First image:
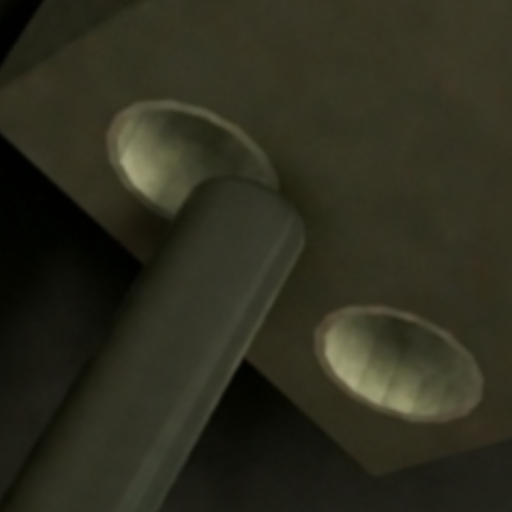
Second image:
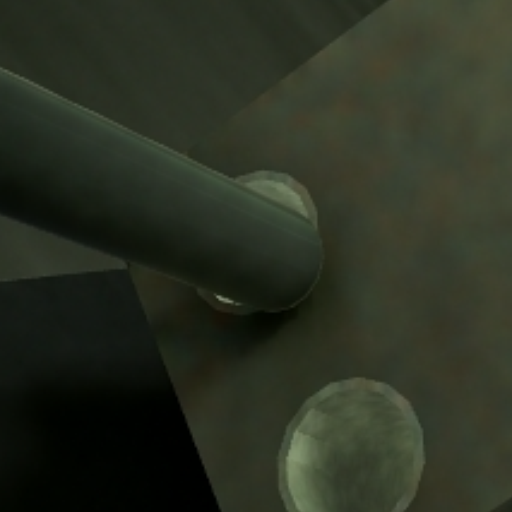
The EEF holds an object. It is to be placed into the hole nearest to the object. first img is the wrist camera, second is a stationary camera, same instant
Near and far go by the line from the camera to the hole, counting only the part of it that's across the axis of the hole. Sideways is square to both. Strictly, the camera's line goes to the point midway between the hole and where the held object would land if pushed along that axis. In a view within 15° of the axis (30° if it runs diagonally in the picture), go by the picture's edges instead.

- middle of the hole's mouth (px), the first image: x=192, y=169
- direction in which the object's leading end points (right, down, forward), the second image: [0.47, 0.27, 0.84]
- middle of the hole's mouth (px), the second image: x=252, y=241
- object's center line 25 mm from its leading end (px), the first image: x=129, y=425
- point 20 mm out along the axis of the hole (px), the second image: x=131, y=171
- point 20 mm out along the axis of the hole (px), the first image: x=104, y=334
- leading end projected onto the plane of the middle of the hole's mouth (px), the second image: x=292, y=267
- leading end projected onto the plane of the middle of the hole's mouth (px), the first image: x=257, y=201

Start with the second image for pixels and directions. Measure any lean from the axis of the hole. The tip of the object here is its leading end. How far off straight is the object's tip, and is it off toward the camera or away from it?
3°, toward the camera

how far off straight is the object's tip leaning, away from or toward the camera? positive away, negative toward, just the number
-3°
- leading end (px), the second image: x=289, y=265

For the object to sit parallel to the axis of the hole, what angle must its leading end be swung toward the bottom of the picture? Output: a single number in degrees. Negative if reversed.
5

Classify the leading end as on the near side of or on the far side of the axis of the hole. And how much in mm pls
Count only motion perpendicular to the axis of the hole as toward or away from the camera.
near side, 6.5 mm

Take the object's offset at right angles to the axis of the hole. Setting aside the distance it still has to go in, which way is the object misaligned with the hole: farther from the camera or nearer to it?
Nearer
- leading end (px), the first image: x=255, y=207
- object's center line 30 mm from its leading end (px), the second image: x=70, y=172

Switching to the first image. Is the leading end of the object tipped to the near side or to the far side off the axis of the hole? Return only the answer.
near side

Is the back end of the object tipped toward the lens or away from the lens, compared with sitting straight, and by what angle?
Away from the lens, 5°

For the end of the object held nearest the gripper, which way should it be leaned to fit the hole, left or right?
right
